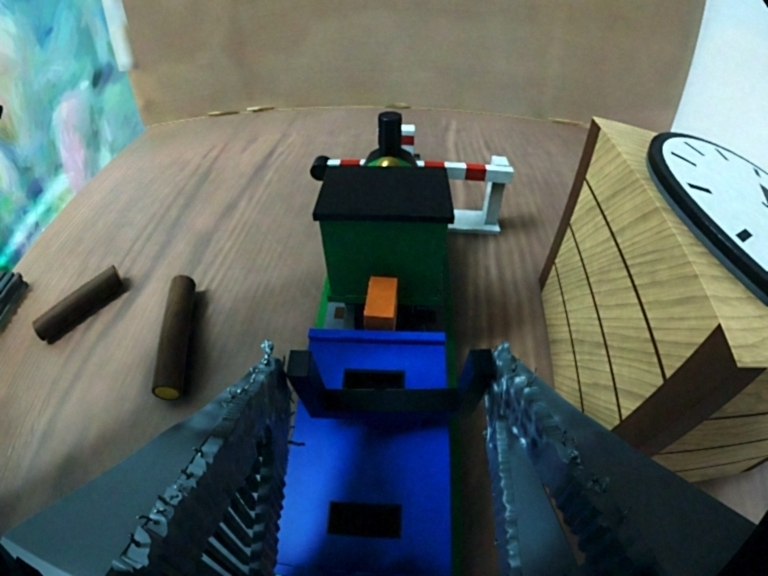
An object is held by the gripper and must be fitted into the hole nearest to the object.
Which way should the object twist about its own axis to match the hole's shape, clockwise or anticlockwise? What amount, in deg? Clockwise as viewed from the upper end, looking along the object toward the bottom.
Clockwise, 2.2°
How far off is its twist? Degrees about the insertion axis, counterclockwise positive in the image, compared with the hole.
+2.2
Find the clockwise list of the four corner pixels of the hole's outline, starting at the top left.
(346, 370), (402, 372), (402, 395), (344, 392)
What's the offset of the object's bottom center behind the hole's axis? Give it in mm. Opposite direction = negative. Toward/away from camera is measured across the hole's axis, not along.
-15.1
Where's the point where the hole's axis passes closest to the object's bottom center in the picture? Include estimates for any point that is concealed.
(373, 380)
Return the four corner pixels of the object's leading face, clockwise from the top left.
(364, 407), (418, 407), (418, 426), (363, 426)
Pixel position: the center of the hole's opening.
(373, 382)
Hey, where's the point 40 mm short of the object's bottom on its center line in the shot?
(390, 368)
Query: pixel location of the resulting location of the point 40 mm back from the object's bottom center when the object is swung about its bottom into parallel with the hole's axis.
(392, 359)
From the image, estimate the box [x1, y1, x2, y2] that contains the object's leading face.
[363, 407, 418, 426]
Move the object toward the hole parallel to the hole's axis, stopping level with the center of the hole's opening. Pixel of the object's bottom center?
(391, 418)
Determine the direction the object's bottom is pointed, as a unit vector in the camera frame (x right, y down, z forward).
[0.02, 0.62, 0.79]
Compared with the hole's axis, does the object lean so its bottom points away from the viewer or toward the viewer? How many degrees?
Away, 4.2°
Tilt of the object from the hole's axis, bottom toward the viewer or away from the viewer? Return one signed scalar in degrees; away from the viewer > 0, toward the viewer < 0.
4.2
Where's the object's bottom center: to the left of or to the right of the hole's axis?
Right
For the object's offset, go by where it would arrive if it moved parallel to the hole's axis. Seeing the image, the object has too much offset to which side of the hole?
The right
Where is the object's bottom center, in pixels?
(391, 417)
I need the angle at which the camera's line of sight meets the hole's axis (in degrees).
28.1°
